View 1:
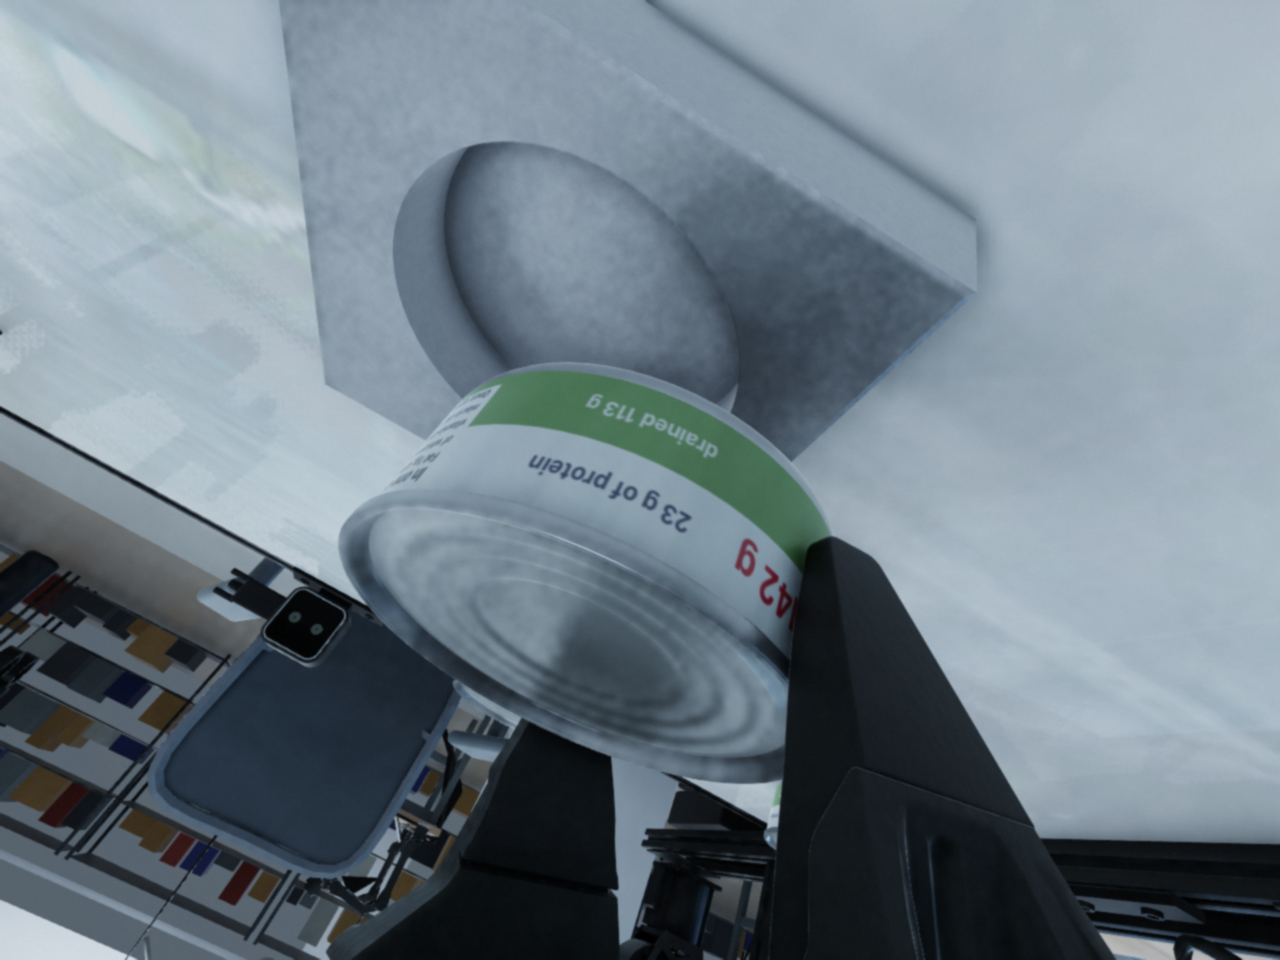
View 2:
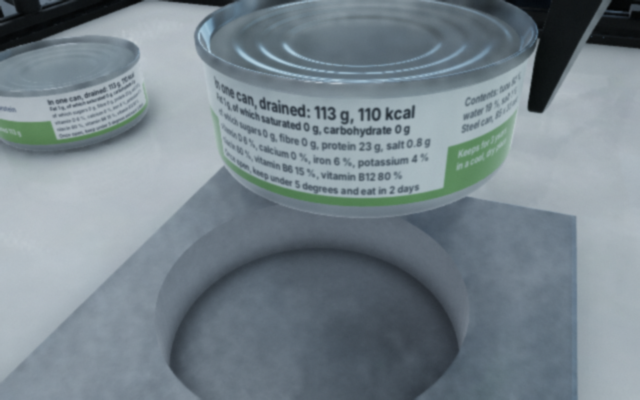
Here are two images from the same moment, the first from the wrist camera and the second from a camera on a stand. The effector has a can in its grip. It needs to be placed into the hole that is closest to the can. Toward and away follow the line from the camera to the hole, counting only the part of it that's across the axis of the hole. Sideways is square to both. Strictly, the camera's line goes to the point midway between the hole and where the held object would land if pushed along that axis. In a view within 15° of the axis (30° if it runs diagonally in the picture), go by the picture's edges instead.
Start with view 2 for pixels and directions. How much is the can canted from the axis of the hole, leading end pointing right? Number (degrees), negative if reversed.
0

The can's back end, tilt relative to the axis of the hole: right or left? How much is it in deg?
0°

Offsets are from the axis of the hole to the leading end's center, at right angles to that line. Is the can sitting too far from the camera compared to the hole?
Yes

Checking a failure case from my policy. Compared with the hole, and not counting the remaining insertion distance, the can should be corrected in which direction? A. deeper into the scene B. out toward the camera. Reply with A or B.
B

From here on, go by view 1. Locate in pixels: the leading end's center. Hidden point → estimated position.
(633, 519)

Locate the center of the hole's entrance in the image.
(558, 345)

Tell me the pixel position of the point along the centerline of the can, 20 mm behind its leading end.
(596, 598)

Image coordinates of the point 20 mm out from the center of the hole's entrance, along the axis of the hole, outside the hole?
(516, 398)

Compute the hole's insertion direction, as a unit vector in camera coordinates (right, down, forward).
[0.35, -0.71, 0.61]

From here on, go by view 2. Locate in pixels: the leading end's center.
(360, 140)

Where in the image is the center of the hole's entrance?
(311, 288)

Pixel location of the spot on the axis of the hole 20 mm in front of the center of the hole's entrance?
(308, 231)

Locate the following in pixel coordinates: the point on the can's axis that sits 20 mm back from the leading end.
(361, 75)

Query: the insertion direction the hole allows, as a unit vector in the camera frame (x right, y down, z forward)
[0.03, 0.82, 0.57]

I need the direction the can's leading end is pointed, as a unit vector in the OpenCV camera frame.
[0.03, 0.82, 0.57]

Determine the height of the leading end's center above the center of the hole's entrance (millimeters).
29.8

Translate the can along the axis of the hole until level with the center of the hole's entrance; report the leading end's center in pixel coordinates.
(359, 221)

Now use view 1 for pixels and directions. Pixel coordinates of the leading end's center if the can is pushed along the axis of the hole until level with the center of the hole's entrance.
(678, 426)

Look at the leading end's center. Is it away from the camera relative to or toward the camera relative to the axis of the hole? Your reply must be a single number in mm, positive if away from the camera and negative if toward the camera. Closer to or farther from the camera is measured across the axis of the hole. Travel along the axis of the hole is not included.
1.6

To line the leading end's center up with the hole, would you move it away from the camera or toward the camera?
Toward
